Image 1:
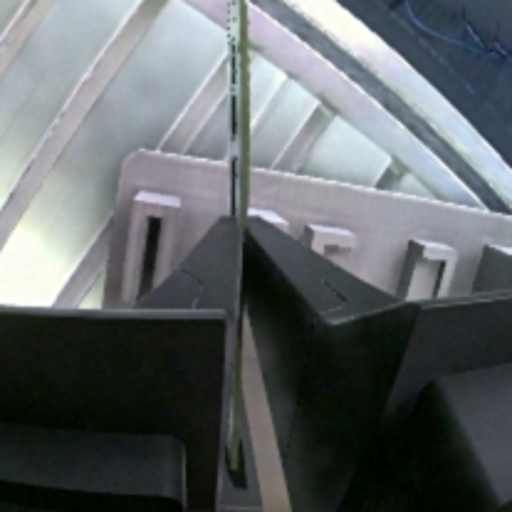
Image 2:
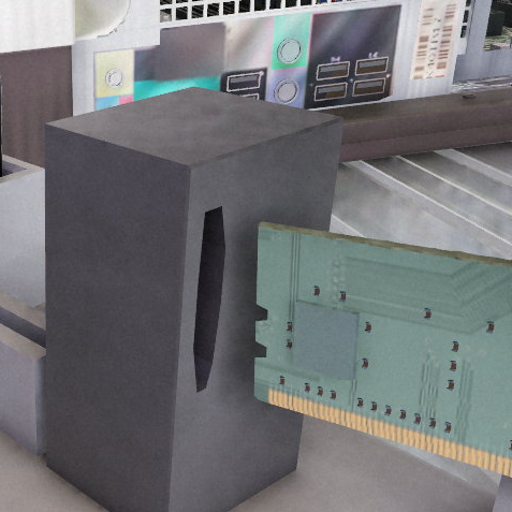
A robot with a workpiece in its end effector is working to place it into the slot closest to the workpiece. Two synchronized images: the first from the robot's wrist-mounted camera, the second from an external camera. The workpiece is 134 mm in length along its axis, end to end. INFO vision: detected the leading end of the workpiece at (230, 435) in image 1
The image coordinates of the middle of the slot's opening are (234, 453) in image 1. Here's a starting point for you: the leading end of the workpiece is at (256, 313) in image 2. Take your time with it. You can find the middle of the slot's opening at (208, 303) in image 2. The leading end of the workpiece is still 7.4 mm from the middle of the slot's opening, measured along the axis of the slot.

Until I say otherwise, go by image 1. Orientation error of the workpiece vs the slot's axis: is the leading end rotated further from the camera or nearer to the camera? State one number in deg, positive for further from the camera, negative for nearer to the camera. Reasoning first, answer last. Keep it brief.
If it were straight, the workpiece would be seen about 53° from end-on
It's seen about 47° from end-on
Its rear end leans 53 - 47 = 6° nearer to the camera, so its leading end points further from the camera
Answer: 6
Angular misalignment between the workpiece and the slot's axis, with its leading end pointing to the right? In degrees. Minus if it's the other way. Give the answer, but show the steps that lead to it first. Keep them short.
Leading end at (230, 435)
50 mm back along its center line: (236, 297)
If it were straight, that would be at (266, 293)
The difference has a component of 28.1 px to the left
At about 3.67 px/mm, that's 28.1 / 3.67 = 7.7 mm
Its rear end leans asin(7.7 / 50) = 9° that way, so its leading end points to the right
Answer: 9
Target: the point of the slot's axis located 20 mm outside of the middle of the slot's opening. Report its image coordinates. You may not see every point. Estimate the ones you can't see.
(248, 405)
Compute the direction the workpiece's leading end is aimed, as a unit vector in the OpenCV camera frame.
[0.02, 0.98, 0.22]
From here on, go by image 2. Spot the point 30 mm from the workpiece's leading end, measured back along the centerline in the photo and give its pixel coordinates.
(455, 360)
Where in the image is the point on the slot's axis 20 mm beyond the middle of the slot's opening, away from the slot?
(313, 348)
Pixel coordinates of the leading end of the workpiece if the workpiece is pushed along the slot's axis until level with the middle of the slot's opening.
(220, 298)
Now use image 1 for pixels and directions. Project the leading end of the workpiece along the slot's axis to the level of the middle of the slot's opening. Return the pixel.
(225, 452)
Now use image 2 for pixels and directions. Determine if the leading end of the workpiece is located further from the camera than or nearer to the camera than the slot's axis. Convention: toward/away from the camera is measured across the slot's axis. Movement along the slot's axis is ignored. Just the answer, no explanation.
further
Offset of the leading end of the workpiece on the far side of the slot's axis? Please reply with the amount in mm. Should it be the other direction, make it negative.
2.5
